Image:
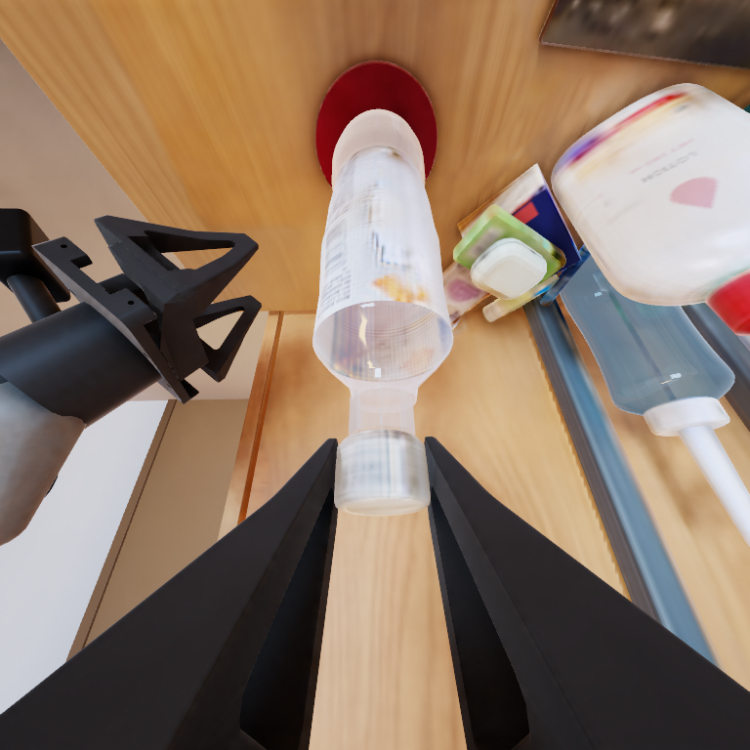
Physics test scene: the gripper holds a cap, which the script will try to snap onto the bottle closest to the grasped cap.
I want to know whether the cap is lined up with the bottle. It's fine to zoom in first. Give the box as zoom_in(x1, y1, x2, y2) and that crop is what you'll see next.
zoom_in(320, 390, 460, 530)
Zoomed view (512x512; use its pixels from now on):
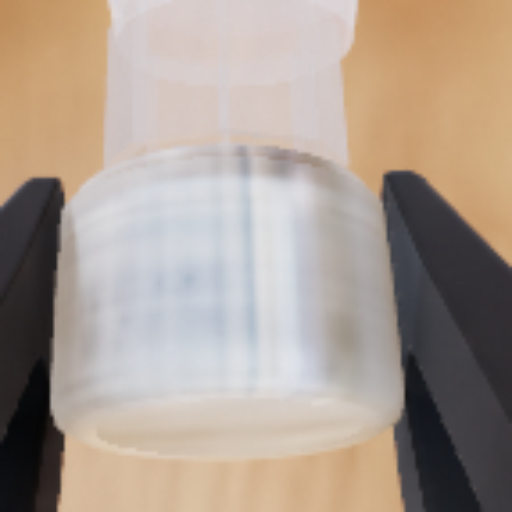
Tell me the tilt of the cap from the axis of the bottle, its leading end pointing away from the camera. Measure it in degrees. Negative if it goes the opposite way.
8
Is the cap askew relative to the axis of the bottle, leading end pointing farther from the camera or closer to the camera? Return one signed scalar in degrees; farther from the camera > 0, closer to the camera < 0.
8
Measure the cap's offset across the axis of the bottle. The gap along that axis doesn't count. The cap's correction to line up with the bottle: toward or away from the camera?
Away
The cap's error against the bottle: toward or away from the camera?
Toward
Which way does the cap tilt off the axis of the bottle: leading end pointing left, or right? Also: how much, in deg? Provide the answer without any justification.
1° left
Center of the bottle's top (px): x=225, y=168
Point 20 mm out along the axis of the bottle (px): x=229, y=387
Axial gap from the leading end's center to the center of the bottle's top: 4.8 mm
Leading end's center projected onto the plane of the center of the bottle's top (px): x=220, y=153
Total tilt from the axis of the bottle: 8°
